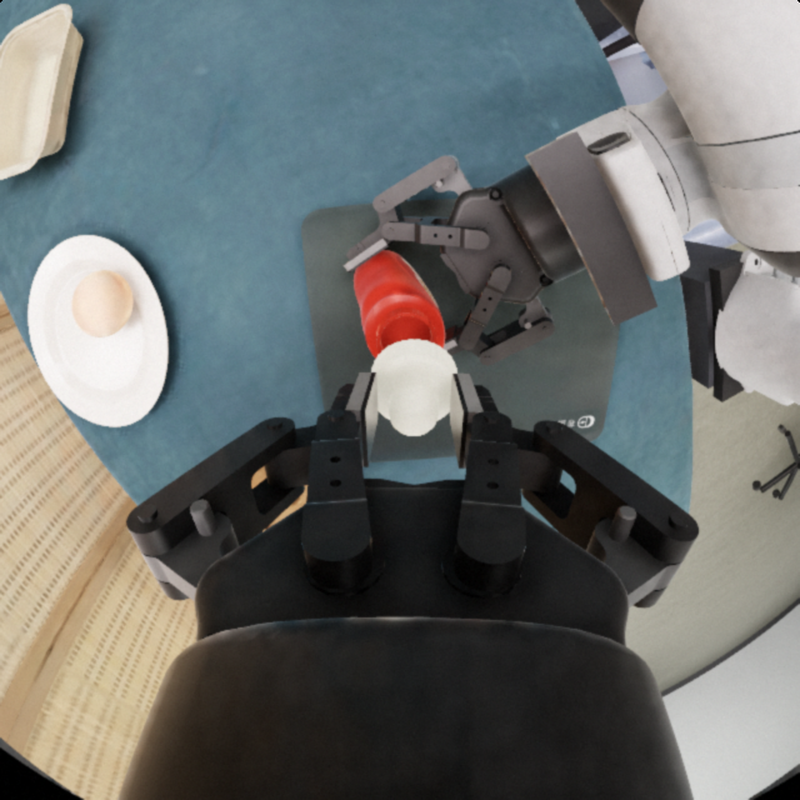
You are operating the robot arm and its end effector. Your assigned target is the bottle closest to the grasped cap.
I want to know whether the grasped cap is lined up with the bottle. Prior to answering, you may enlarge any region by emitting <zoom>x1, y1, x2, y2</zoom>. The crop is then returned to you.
<zoom>350, 270, 530, 450</zoom>
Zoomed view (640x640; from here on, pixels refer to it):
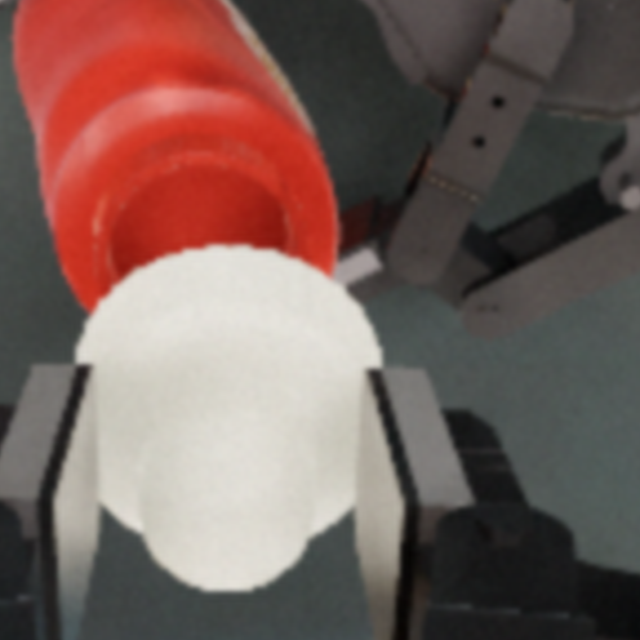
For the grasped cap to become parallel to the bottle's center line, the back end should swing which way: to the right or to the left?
Right
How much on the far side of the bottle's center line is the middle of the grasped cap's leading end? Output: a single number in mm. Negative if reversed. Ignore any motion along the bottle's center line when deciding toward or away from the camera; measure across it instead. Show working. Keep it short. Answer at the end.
Leading end at [228, 377], bottle at [202, 256]
Gap along the axis ≈ 21.9 mm
Pushed straight on, it lands at [216, 319]
Its miss has a component of 64.0 px further from the camera
Scale that way ≈ 6.79 px/mm
Offset = 64.0 / 6.79 = 9.4 mm
Answer: 9.4
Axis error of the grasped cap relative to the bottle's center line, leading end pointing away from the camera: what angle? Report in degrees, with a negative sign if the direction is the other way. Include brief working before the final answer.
Leading end at [228, 377]
30 mm back along its center line: [226, 537]
If it were straight, that would be at [250, 483]
The difference has a component of 51.2 px further from the camera
At about 8.22 px/mm, that's 51.2 / 8.22 = 6.2 mm
Its back end leans asin(6.2 / 30) = 12° that way, so its leading end points nearer to the camera
Answer: -12
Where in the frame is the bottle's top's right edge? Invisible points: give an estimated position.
[309, 234]
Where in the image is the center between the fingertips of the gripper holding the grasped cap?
[228, 465]
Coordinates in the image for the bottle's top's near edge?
[180, 152]
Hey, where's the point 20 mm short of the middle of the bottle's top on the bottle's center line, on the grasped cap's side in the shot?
[212, 303]
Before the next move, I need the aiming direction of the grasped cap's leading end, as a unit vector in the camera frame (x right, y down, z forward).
[0.04, -0.63, 0.78]
